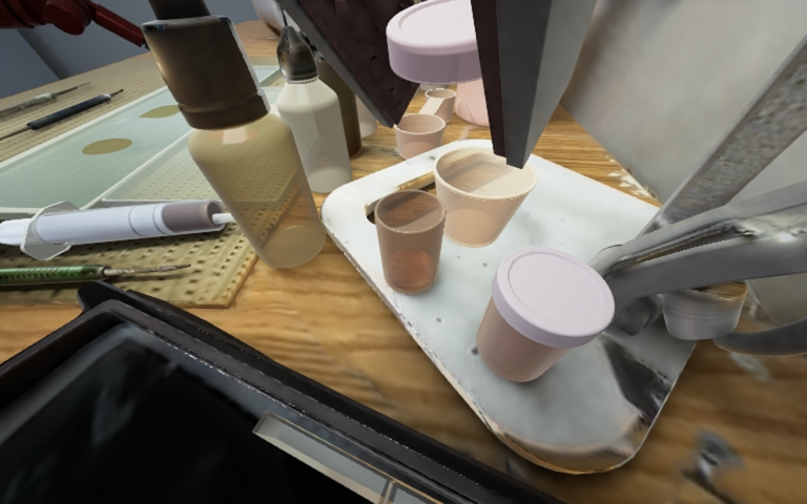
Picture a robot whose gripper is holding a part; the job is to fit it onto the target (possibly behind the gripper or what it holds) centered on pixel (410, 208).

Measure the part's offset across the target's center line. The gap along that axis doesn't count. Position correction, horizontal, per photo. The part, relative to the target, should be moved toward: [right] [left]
Left
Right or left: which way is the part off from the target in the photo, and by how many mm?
Right, 8 mm
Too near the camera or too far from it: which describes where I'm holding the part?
Too near the camera.
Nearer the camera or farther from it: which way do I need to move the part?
Farther from it.
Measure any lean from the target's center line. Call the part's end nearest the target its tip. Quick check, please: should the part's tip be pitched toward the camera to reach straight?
Yes
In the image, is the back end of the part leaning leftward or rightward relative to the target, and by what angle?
Leftward, 6°
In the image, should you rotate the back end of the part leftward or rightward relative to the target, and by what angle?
Rightward, 6°
